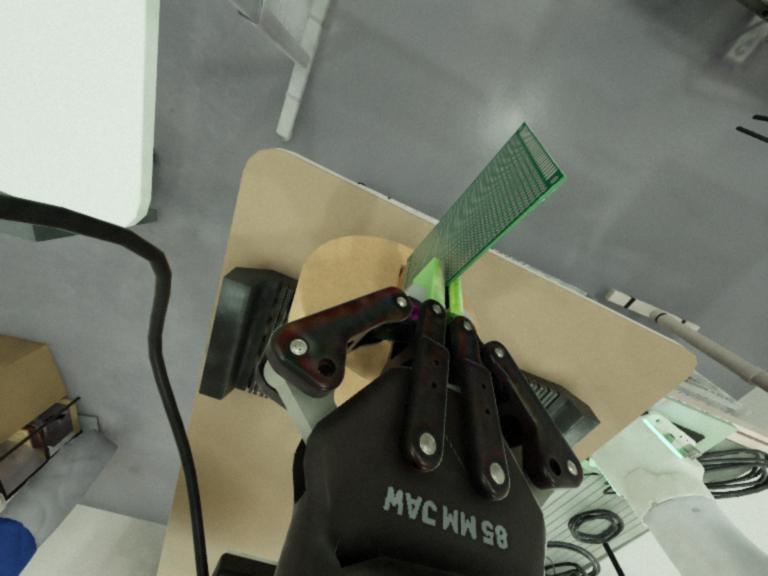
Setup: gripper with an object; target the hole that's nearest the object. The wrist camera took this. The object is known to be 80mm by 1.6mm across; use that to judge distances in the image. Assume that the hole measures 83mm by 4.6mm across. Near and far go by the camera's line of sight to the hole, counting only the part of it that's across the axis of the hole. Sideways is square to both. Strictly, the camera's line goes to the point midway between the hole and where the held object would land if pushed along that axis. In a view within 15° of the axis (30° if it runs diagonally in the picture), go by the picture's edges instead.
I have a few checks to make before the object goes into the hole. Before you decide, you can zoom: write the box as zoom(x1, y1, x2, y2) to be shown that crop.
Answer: zoom(290, 100, 640, 450)
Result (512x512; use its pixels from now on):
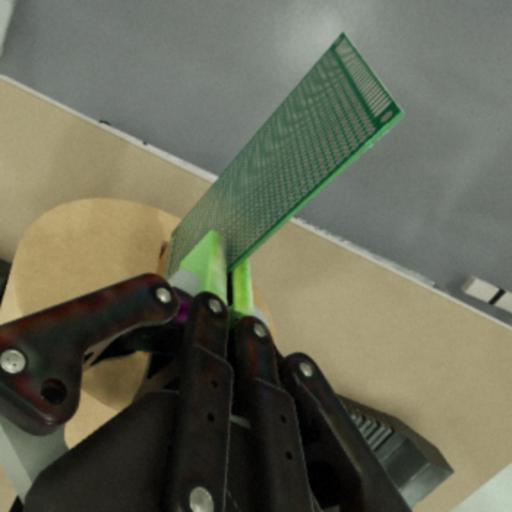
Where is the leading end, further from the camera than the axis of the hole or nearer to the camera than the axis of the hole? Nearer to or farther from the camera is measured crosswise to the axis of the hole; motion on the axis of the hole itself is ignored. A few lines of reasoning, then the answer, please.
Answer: Leading end at (163, 280), hole at (157, 290)
Gap along the axis ≈ 5.3 mm
Pushed straight in, it lands at (159, 286)
Its miss has a component of 3.6 px further from the camera
Scale that way ≈ 1.29 px/mm
Offset = 3.6 / 1.29 = 2.8 mm
=> Further
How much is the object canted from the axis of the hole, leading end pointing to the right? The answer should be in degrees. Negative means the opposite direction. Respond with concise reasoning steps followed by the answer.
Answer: Leading end at (163, 280)
50 mm back along its center line: (226, 213)
If it were straight, that would be at (213, 204)
The difference has a component of 15.6 px to the right
At about 2.36 px/mm, that's 15.6 / 2.36 = 6.6 mm
Its rear end leans asin(6.6 / 50) = 8° that way, so its leading end points to the left
=> -8
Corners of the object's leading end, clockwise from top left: (171, 232), (174, 233), (152, 343), (149, 341)
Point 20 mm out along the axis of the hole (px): (175, 263)
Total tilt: 8°
